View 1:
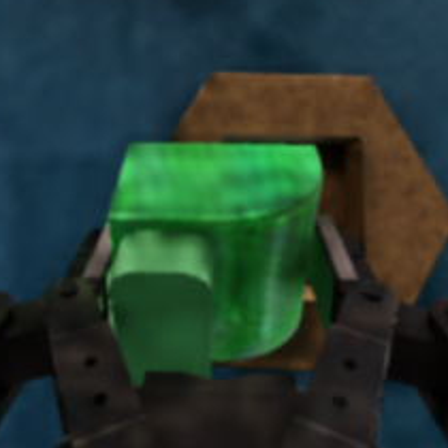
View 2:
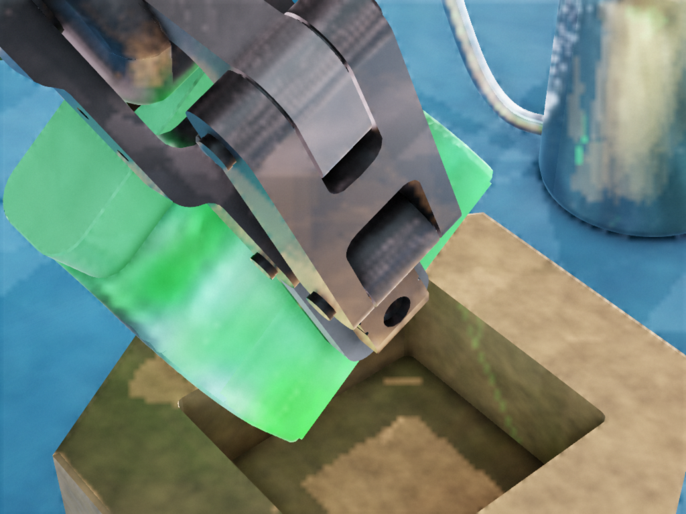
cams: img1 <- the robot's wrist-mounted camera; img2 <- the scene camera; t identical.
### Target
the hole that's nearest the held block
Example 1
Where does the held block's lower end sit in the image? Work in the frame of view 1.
(220,218)
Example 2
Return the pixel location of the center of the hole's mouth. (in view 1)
(290,214)
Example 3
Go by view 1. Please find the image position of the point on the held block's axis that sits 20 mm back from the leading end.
(220,261)
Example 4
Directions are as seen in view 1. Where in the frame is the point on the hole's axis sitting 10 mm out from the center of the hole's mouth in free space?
(294,216)
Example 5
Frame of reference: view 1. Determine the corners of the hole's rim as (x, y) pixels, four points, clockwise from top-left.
(219,132), (362,136), (366,302), (214,297)
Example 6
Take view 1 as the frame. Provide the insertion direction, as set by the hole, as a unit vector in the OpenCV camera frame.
[0.02, 0.17, 0.99]
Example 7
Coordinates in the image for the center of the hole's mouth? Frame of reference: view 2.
(390,410)
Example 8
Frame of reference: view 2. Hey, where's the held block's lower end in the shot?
(299,232)
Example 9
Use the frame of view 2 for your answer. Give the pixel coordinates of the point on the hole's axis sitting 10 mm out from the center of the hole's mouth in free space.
(391,378)
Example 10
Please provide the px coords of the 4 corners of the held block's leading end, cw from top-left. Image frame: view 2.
(302,41), (499,174), (296,446), (125,283)
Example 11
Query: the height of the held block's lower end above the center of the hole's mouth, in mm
30.4
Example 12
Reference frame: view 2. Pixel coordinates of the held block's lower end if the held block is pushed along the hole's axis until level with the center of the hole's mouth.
(303,334)
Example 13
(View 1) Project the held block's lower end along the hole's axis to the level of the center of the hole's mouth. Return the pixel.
(220,213)
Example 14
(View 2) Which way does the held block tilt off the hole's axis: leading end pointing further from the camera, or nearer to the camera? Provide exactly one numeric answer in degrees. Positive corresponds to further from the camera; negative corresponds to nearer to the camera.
+28
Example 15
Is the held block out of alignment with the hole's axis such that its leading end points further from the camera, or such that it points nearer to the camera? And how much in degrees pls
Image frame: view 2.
28° further
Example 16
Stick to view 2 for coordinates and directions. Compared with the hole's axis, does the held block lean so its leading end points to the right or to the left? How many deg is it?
29° right
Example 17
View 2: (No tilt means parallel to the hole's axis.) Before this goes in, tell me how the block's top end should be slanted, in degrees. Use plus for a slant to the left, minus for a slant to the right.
-29°
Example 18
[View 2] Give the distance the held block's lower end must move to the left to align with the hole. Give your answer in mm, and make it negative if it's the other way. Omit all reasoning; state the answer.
-19.2
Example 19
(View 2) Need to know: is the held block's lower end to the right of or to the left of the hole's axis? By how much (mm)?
19.2 mm left
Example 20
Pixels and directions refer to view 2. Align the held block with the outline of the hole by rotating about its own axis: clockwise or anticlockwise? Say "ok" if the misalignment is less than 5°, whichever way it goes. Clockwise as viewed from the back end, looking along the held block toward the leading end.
ok
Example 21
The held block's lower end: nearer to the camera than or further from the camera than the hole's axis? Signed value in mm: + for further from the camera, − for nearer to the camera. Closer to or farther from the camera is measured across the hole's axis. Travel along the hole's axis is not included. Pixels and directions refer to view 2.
+22.9
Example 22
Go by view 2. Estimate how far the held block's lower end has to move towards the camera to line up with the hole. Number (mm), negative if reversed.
+22.9
